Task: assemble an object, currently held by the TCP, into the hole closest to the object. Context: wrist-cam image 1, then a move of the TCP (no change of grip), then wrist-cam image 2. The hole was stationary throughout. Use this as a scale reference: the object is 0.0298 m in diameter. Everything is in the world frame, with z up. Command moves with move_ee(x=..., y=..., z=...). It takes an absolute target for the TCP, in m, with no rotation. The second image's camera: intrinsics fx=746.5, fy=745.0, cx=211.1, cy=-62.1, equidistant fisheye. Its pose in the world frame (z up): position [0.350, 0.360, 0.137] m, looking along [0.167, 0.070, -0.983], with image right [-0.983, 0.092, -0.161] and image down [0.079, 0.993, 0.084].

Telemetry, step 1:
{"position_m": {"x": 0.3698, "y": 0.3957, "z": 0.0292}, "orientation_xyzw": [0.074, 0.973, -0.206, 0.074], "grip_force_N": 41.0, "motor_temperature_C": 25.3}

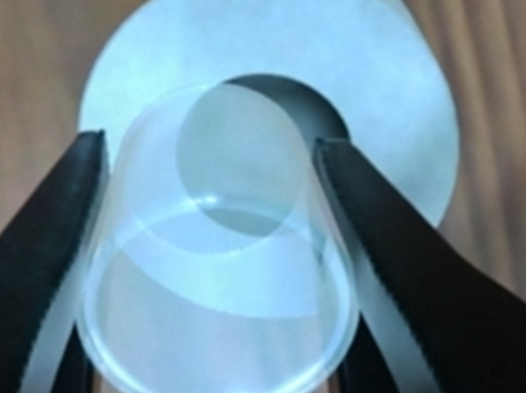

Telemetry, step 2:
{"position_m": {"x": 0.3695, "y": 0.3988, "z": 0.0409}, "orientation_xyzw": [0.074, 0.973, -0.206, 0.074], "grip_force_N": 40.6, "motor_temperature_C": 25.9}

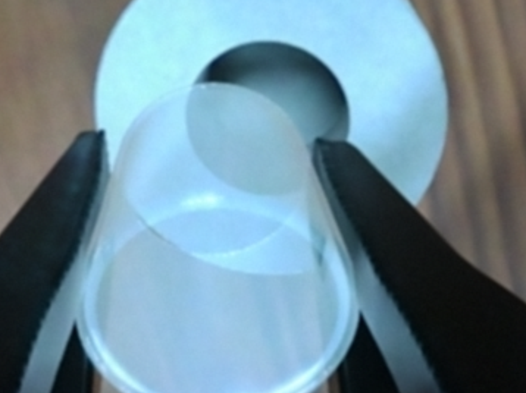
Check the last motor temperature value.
25.9 C
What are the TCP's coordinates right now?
{"x": 0.3695, "y": 0.3988, "z": 0.0409}
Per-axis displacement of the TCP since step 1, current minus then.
{"x": -0.0003, "y": 0.0031, "z": 0.0117}
